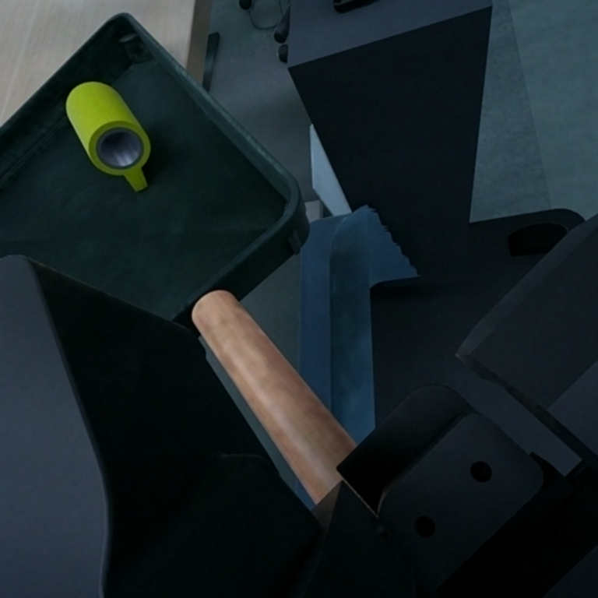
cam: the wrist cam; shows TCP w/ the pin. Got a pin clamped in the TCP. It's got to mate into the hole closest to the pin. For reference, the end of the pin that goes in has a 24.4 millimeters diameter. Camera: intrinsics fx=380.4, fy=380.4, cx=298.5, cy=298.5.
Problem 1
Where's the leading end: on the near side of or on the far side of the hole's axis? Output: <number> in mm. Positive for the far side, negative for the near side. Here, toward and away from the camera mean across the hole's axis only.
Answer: 1.6

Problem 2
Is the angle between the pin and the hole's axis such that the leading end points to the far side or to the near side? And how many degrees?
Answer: far side, 7°

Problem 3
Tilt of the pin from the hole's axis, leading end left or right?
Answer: left

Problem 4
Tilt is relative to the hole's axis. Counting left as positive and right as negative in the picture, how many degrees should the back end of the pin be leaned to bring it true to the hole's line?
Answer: 4°
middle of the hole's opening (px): [120, 149]
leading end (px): [212, 307]
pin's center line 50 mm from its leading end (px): [263, 376]
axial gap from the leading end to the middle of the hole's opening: 147.6 mm
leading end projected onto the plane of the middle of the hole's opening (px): [119, 152]
